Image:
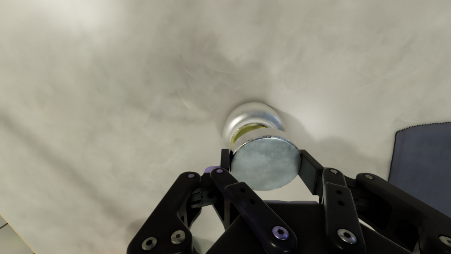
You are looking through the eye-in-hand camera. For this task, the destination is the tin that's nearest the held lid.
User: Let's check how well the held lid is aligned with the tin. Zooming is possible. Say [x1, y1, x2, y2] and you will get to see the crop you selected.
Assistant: [190, 90, 330, 230]
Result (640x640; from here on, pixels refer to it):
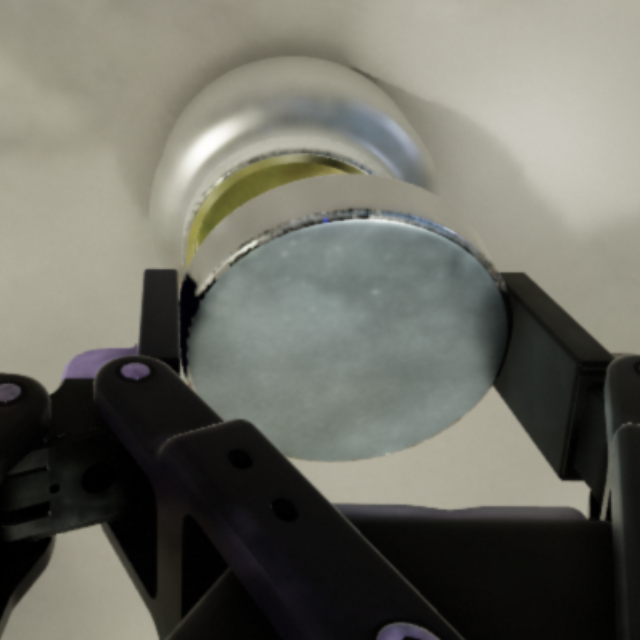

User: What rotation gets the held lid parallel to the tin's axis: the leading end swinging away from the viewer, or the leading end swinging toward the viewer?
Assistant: away

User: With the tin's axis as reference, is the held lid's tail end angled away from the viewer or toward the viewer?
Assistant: away
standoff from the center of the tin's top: 35.6 mm
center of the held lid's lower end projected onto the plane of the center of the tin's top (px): (319,235)
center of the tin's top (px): (298,260)
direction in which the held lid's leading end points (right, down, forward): [0.02, -0.49, 0.87]

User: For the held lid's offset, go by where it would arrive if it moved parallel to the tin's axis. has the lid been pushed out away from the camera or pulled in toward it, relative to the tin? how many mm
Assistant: pulled in toward the camera, 6.1 mm

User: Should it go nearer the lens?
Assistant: No
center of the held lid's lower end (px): (333,306)
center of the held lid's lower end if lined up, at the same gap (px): (307,335)

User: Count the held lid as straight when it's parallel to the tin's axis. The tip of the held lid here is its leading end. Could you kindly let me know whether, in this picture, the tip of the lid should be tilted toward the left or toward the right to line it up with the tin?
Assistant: The tip should be tilted toward the right.

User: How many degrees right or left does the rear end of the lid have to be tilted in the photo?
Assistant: 3° left.
